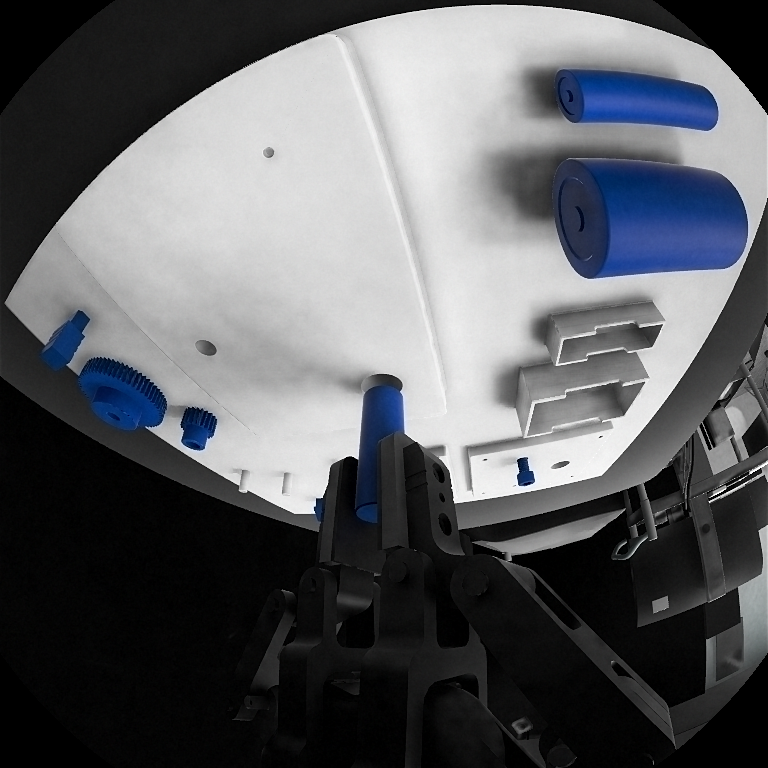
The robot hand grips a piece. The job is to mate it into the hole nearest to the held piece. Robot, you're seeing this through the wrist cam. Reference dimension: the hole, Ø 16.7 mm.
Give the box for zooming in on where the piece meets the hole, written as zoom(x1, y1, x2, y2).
zoom(330, 330, 460, 460)
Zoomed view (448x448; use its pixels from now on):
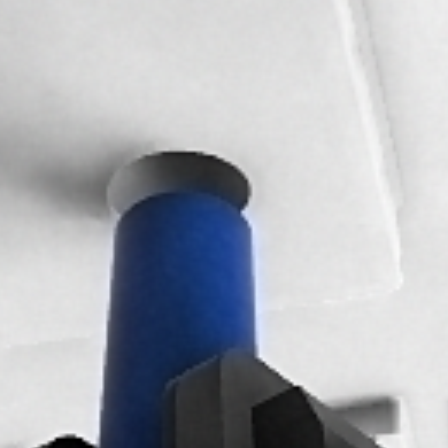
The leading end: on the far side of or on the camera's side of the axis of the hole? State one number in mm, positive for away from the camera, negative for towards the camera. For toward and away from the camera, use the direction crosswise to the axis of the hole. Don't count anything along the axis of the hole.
-0.3
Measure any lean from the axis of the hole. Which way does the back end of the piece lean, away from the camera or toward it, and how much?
Toward the camera, 11 degrees.
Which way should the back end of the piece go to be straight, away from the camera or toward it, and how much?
Away from the camera, 11 degrees.
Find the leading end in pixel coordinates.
[183, 238]
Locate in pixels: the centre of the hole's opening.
[179, 195]
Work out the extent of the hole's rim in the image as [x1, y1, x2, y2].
[108, 151, 248, 233]
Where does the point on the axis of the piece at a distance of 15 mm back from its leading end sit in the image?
[181, 339]
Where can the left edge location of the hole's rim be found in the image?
[108, 195]
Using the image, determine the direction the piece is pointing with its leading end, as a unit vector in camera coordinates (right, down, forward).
[0.01, -0.68, 0.73]
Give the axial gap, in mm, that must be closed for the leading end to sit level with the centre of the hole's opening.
6.4 mm
